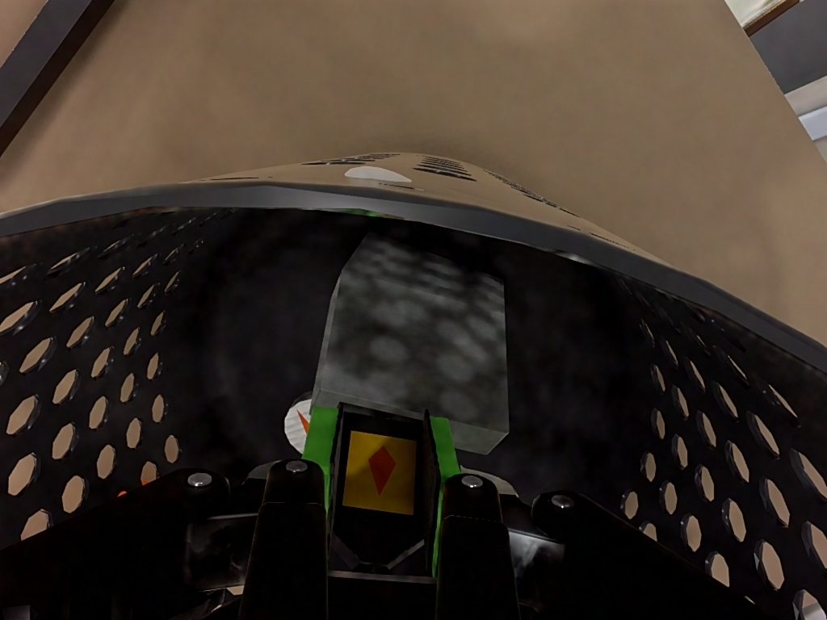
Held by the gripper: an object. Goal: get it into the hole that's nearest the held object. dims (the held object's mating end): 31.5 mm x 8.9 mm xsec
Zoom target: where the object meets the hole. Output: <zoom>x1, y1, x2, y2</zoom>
<zoom>170, 220, 560, 610</zoom>
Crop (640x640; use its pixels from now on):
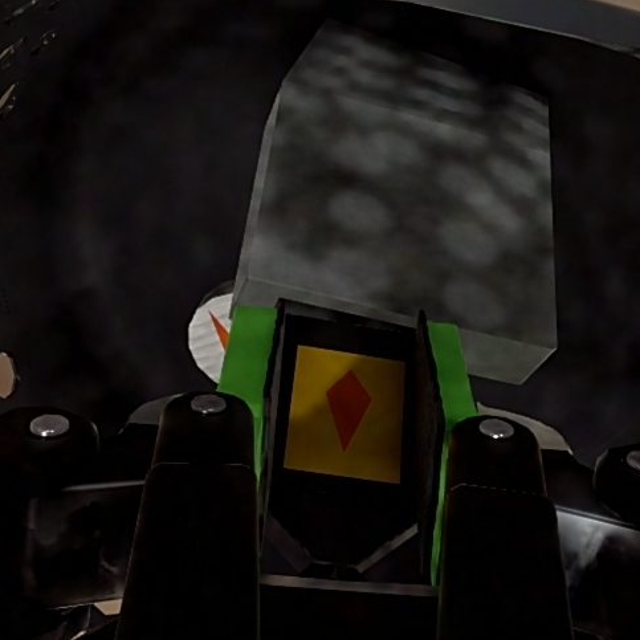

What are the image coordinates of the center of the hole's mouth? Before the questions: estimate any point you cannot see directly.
(352, 327)

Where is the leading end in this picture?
(350, 334)

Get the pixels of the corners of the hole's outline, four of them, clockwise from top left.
(279, 297), (438, 333), (421, 355), (267, 320)

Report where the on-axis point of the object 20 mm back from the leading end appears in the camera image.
(341, 439)

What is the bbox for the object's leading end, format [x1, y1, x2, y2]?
[275, 311, 425, 356]

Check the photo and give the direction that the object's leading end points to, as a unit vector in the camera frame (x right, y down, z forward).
[0.04, -0.76, 0.65]

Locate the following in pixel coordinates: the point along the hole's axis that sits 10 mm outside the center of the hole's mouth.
(348, 373)

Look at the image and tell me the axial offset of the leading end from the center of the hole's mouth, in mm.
9.6

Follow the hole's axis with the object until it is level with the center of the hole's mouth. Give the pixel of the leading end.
(354, 288)

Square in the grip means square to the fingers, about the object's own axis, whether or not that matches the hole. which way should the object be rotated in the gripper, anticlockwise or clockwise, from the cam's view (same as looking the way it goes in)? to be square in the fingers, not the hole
anticlockwise

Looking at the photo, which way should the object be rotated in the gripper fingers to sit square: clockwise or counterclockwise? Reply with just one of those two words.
counterclockwise

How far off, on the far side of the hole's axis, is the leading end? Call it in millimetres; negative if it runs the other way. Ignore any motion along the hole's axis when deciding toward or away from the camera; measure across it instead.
-14.3

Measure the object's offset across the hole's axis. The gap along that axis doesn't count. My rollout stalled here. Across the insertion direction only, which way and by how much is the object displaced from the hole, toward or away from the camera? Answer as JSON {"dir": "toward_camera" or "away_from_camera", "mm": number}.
{"dir": "toward_camera", "mm": 14.3}

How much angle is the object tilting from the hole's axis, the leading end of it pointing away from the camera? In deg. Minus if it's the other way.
1

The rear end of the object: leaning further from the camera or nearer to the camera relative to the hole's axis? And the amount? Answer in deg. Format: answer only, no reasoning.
1° nearer

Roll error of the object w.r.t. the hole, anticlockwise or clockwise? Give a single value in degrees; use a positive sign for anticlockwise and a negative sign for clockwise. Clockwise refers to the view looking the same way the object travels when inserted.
5

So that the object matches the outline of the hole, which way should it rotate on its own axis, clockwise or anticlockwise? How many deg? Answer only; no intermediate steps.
5° clockwise

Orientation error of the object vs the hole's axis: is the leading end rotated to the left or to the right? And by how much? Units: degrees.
1° left

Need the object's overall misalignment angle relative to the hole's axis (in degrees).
1
